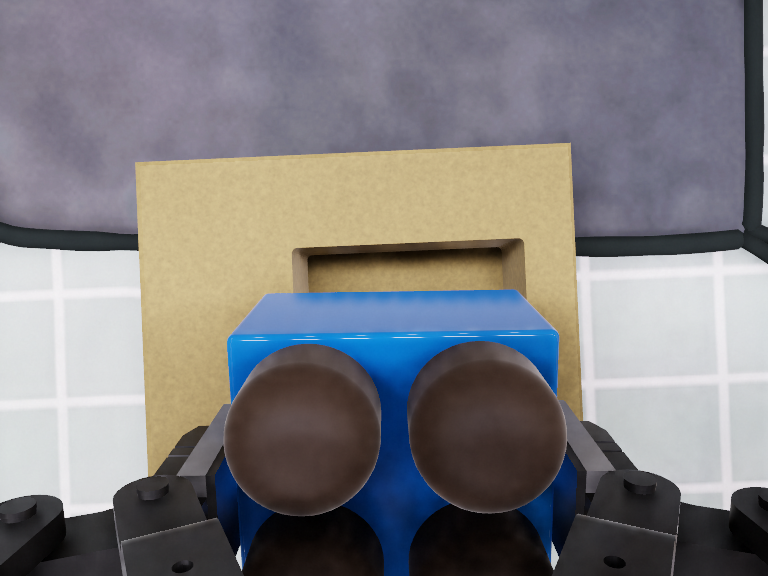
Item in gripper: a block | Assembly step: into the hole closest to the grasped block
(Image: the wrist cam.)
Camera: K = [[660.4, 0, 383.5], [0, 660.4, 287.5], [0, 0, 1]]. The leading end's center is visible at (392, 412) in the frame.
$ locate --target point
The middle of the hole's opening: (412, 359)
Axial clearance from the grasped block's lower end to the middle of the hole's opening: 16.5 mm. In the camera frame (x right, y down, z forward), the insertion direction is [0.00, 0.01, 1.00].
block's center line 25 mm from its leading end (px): (394, 457)
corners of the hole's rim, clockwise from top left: (291, 248), (524, 237), (534, 471), (301, 480)
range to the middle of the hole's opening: 18.2 cm
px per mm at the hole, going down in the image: 3.6
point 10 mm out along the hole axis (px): (414, 363)
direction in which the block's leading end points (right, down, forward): [0.00, -0.20, 0.98]
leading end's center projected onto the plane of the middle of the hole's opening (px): (392, 401)
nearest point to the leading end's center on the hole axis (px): (415, 366)
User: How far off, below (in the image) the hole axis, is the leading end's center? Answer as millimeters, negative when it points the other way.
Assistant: +11.5
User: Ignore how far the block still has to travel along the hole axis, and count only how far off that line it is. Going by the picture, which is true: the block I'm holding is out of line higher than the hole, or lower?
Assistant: lower
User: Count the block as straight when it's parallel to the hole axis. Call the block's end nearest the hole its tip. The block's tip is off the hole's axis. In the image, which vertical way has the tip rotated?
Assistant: Up
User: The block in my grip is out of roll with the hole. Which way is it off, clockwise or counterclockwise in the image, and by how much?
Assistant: Clockwise, by 2°.
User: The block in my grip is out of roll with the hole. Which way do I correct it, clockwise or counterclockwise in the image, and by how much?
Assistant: Counterclockwise, by 2°.
